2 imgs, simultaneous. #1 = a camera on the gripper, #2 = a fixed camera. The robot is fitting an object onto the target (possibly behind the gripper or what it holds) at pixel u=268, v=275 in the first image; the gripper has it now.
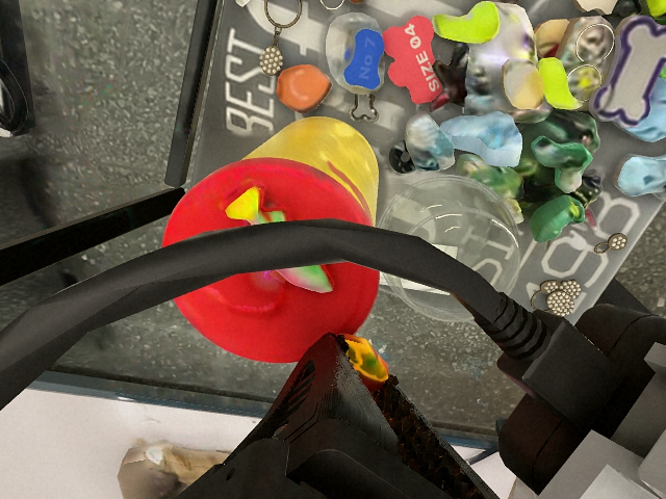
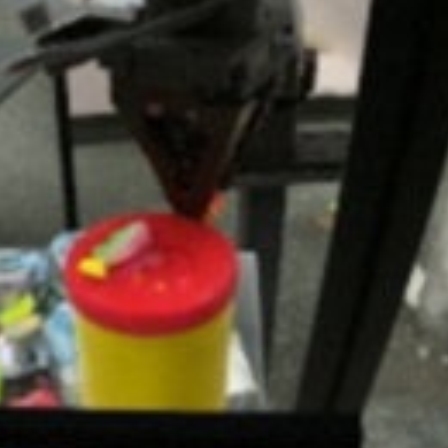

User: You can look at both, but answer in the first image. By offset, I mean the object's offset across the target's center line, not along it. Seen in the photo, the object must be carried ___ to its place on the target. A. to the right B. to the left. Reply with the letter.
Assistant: B
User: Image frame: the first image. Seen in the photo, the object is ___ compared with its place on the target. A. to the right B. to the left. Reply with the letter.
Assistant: A
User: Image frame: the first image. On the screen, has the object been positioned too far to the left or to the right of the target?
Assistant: It has been positioned too far to the right.
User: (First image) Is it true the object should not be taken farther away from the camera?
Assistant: Yes
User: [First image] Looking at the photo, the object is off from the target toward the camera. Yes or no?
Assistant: No
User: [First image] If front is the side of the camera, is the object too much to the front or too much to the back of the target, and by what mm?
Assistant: Too much to the back, 28 mm.
